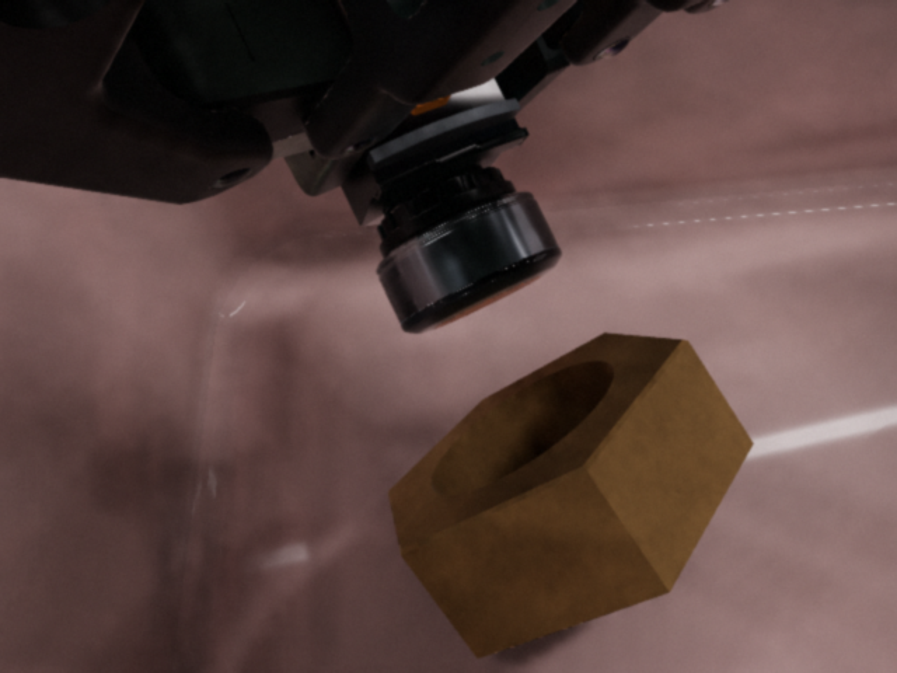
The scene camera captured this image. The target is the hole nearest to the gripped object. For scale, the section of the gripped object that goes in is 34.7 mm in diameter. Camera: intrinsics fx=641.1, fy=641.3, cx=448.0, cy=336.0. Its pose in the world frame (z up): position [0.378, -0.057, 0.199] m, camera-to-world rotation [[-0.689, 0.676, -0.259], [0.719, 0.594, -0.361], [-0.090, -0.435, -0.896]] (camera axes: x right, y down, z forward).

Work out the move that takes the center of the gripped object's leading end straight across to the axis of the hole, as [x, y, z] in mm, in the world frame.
[11.5, 3.6, 8.8]
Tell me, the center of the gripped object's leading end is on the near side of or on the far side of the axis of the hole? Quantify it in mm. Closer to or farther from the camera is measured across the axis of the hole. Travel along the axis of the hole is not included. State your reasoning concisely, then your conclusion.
Leading end at [487, 303], hole at [519, 423]
Gap along the axis ≈ 20.1 mm
Pushed straight in, it lands at [543, 385]
Its miss has a component of 18.4 px to the far side
Scale that way ≈ 1.46 px/mm
Offset = 18.4 / 1.46 = 12.6 mm
So: far side, 12.6 mm
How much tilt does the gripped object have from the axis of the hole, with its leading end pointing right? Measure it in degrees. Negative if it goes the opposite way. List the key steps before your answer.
Leading end at [487, 303]
30 mm back along its center line: [421, 167]
If it were straight, that would be at [400, 174]
The difference has a component of 22.6 px right
At about 5.14 px/mm, that's 22.6 / 5.14 = 4.4 mm
Its rear end leans asin(4.4 / 30) = 8° that way, so its leading end points left
So: -8
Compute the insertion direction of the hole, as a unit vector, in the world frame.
[0.13, 0.85, -0.51]
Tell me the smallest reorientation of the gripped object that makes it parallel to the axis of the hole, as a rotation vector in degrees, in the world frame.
[-5, 6, 9]
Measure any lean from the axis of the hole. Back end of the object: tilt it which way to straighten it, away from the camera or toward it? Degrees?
Toward the camera, 8°
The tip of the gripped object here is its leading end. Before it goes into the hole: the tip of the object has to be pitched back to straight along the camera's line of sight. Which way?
Away from the lens
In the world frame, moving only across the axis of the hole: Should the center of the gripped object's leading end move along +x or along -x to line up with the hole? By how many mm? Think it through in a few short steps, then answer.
Move right ≈ -7.9 mm, along [-0.94, 0.28, 0.21]
Move to the far side ≈ -12.6 mm, along [-0.32, -0.45, -0.83]
x: -7.9 × -0.94 + -12.6 × -0.32 = 11.5 mm
So: +x, 11.5 mm
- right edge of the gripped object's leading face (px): [563, 266]
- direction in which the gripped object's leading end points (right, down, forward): [0.44, 0.90, -0.02]
